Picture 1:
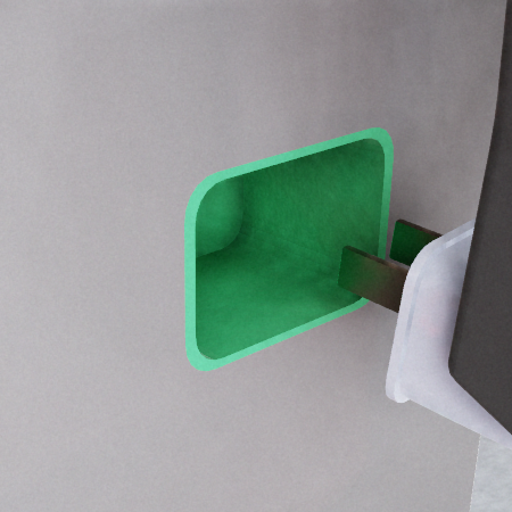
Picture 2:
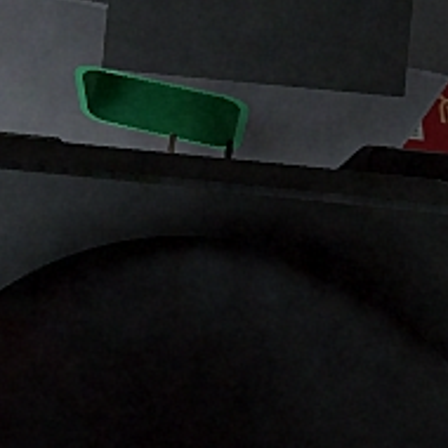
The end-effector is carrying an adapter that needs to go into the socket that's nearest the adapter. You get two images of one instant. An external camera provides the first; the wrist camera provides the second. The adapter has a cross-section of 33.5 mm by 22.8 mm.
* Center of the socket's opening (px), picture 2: x=160, y=110
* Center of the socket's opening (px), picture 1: x=294, y=247
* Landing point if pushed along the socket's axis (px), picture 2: x=205, y=124

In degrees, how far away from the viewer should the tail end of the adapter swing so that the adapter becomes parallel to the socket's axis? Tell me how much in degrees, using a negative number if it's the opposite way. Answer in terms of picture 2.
-6

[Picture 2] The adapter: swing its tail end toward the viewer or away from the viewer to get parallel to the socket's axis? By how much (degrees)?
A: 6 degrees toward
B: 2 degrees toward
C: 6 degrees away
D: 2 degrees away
A
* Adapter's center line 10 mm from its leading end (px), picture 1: x=429, y=276
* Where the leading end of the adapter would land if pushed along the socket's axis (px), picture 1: x=346, y=243
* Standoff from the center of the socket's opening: 4 mm

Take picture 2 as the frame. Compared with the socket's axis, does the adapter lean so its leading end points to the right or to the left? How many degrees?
7 degrees left

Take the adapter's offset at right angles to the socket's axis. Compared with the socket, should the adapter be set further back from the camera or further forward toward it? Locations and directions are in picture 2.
Further forward

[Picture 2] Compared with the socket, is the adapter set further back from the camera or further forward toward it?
Further back
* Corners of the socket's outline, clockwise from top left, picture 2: x=80, y=66, x=242, y=101, x=231, y=149, x=89, y=117
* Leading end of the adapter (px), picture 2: x=201, y=140
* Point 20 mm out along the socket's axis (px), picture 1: x=409, y=291
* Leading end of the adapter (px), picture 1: x=368, y=251

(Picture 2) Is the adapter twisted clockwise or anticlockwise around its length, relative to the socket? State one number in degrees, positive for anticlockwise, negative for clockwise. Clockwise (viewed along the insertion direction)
0
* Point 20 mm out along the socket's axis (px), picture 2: x=138, y=189
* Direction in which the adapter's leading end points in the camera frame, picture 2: [0.13, -0.91, 0.40]

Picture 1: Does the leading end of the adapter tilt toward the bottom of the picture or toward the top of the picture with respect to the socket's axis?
Up

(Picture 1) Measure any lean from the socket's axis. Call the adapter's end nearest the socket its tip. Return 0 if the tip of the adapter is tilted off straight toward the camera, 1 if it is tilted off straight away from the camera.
0
